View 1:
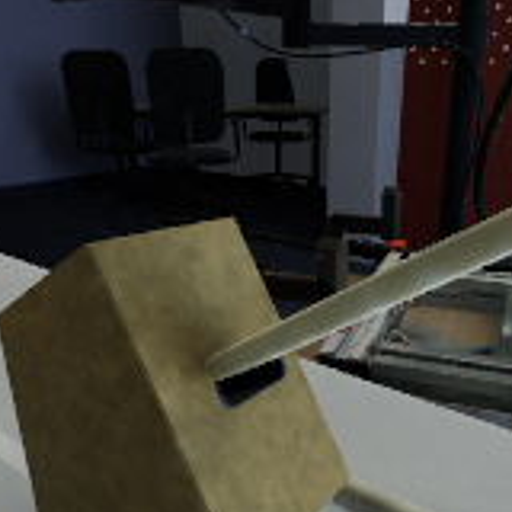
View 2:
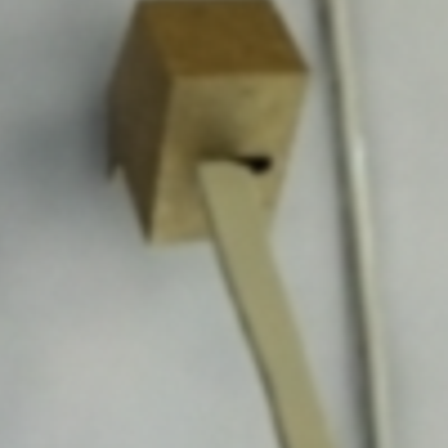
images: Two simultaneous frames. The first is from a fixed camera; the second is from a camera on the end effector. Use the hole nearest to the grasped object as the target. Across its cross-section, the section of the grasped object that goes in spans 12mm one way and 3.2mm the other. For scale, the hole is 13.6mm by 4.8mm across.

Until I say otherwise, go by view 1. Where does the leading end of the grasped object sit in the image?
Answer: (231, 363)
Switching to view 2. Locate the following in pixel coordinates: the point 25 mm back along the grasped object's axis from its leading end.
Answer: (240, 246)
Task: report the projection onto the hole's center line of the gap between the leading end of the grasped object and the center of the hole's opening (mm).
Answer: 2.1
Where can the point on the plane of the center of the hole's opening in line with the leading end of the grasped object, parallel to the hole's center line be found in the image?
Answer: (216, 156)
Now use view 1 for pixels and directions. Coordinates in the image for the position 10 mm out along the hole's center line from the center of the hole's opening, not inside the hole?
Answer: (302, 357)
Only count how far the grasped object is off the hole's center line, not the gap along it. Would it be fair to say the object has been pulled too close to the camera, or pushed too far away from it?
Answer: pulled
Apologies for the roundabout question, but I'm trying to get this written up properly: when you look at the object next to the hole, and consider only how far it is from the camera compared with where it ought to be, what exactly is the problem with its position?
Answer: It's too close to the camera
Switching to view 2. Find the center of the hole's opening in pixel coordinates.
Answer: (237, 166)
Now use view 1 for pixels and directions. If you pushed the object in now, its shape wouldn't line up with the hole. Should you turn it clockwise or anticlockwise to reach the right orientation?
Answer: Turn it anticlockwise.
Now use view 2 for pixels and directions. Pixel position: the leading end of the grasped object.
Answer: (219, 163)
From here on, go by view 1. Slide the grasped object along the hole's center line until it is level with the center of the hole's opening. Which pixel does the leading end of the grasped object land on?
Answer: (221, 367)
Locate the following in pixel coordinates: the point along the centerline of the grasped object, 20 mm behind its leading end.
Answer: (329, 317)
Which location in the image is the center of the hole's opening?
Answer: (252, 375)
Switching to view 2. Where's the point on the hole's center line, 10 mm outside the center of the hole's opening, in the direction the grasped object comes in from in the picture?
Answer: (251, 198)
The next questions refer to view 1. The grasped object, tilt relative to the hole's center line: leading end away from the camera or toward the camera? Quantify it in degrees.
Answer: 7° away
